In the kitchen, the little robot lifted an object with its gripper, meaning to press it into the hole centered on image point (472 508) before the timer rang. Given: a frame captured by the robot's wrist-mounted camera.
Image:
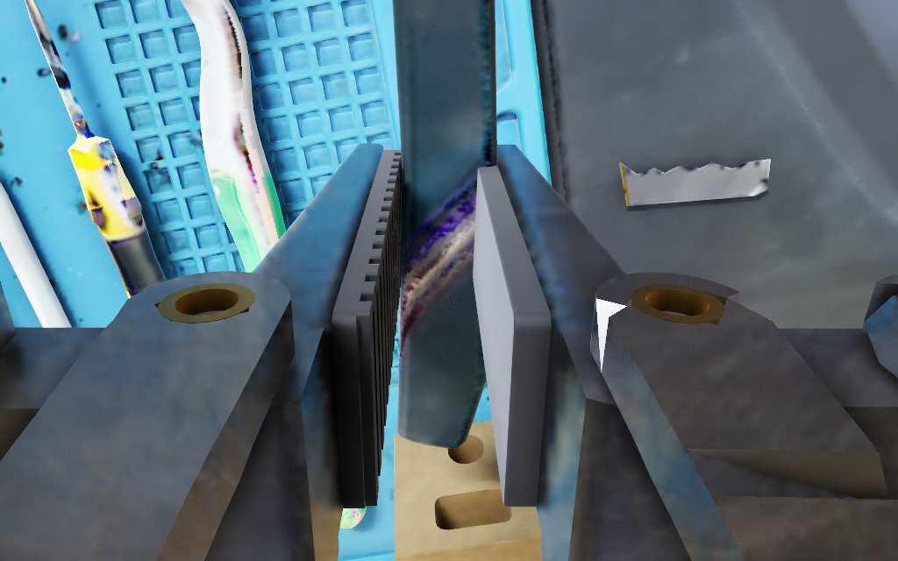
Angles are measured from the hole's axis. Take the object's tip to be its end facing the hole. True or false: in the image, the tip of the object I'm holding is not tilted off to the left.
False
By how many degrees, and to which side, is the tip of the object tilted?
8° to the left
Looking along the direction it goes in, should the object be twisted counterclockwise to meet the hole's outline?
Yes.
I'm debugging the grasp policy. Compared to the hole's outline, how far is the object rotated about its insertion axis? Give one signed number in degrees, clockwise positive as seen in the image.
5°
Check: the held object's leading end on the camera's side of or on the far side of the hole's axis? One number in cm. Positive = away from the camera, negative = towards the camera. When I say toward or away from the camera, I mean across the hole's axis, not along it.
-0.49
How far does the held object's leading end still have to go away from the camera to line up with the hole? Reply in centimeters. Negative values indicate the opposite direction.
0.49
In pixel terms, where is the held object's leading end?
(439, 437)
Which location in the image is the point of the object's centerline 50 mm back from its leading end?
(439, 236)
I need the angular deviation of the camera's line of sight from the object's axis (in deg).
42°
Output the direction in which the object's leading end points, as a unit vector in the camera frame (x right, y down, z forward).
[-0.01, 0.82, 0.58]
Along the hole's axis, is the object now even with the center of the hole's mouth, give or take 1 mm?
no
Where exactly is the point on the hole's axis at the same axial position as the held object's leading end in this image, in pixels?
(456, 416)
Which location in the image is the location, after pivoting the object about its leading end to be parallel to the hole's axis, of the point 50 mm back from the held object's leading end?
(399, 240)
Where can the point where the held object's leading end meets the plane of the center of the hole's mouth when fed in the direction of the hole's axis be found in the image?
(457, 529)
